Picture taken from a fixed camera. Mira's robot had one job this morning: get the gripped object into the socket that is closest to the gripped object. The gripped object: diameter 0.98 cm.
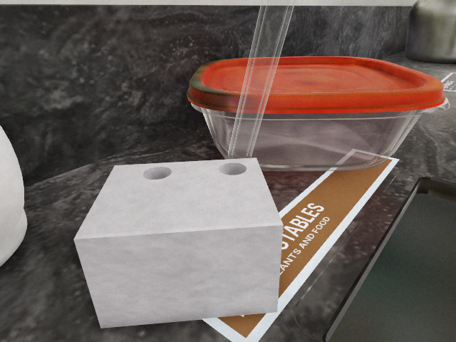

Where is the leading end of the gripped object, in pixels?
(239, 155)
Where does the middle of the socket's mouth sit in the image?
(232, 168)
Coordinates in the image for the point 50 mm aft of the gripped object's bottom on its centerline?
(271, 29)
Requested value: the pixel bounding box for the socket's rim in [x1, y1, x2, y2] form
[218, 162, 246, 175]
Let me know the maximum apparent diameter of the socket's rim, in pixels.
28 px
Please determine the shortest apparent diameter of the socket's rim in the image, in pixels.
12 px
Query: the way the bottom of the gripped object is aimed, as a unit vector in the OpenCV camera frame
[-0.18, 0.77, 0.62]
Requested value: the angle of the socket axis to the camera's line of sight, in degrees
64 degrees
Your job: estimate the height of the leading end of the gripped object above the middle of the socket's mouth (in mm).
2.9 mm
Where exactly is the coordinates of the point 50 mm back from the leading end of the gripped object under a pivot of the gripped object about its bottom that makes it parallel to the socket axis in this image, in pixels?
(238, 22)
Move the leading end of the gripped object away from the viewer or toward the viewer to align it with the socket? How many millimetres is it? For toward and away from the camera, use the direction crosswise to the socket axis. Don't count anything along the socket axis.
Toward, 6.1 mm
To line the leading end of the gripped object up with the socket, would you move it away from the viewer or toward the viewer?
Toward
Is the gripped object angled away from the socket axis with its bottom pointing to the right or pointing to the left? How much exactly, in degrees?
Left, 12 degrees
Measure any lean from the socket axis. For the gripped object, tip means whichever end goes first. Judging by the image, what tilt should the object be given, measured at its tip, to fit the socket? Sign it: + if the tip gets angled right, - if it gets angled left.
12°
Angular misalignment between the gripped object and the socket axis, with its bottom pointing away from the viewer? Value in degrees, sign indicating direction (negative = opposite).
12
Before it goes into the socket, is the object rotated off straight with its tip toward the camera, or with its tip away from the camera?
It's rotated with its tip away from the camera.
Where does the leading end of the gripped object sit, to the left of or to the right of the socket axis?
Right
